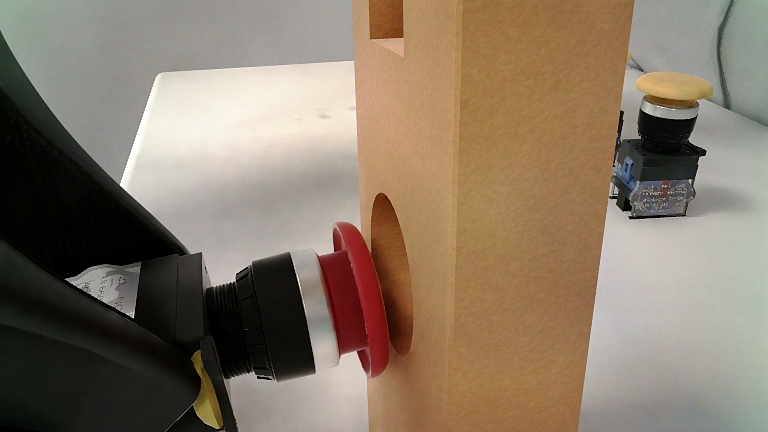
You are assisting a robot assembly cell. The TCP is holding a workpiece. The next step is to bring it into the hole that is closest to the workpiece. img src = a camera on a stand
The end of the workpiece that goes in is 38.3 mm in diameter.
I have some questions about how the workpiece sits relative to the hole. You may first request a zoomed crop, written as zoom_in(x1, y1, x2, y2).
zoom_in(150, 32, 550, 432)
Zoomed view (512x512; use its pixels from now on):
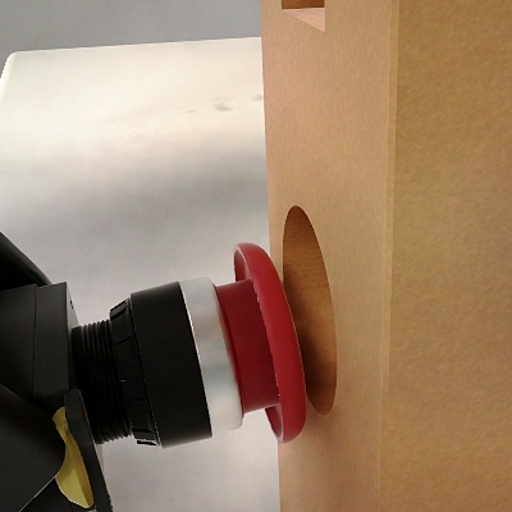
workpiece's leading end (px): (286, 335)
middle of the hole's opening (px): (306, 309)
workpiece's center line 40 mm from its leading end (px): (72, 386)
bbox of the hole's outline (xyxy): [282, 206, 337, 414]
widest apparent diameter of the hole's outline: 211 px
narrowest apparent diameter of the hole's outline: 46 px
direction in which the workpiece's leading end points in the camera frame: [0.96, -0.21, 0.19]
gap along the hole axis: 3.9 mm
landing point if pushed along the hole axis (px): (306, 332)
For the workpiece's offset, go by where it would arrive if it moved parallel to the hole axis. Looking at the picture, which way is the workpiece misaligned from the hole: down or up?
Down
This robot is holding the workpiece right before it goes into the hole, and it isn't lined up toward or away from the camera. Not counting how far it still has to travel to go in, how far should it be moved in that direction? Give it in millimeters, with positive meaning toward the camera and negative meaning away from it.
+3.0 mm
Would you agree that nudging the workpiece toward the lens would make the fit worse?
No
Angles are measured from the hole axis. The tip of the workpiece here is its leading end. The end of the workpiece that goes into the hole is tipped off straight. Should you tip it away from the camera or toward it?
away
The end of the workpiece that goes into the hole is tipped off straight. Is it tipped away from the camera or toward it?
toward
